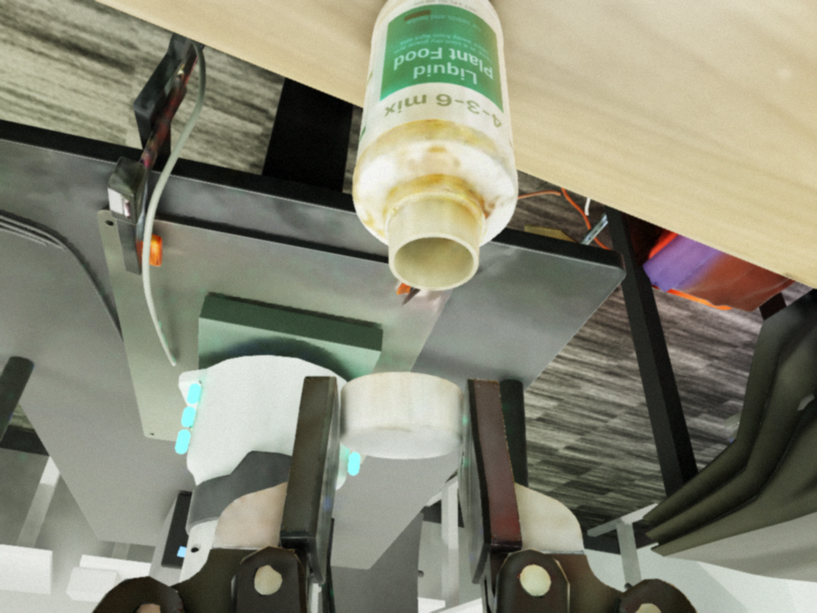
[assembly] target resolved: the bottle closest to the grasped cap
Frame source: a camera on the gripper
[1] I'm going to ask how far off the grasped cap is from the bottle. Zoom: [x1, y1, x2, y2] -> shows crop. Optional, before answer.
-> [250, 160, 580, 490]
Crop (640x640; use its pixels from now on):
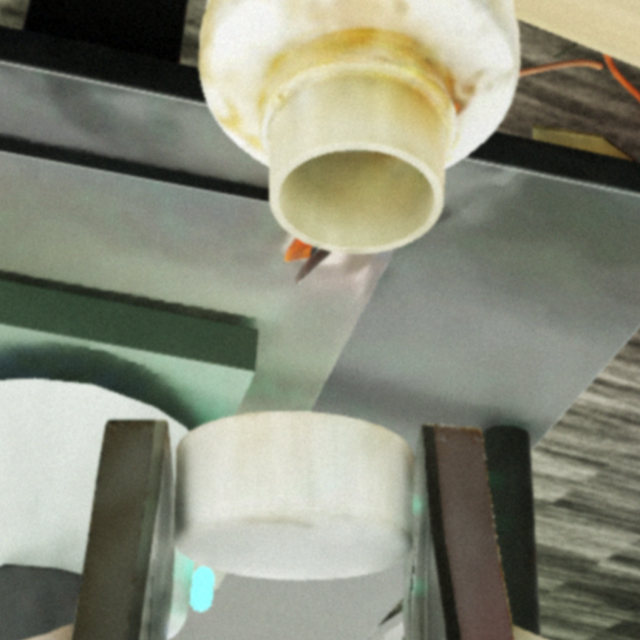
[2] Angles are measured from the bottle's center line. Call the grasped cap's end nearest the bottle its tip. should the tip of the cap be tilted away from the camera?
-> yes
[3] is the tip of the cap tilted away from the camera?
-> no
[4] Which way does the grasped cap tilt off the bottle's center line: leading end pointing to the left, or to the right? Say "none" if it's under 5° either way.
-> none
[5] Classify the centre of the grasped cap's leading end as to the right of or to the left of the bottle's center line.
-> Left
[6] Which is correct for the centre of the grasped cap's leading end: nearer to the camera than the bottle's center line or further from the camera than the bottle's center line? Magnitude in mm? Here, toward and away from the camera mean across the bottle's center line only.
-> Further, 9 mm
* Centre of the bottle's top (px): (356, 202)
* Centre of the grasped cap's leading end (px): (295, 453)
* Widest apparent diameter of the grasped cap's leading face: 236 px
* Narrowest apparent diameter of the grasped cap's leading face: 83 px
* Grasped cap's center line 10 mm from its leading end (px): (293, 539)
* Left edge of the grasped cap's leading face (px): (176, 451)
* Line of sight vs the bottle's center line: 51°
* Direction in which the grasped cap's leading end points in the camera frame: [0.02, -0.88, 0.47]
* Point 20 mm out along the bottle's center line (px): (355, 340)
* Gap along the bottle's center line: 29 mm
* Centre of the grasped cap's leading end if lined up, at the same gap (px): (355, 414)
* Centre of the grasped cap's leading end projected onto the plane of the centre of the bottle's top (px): (303, 248)
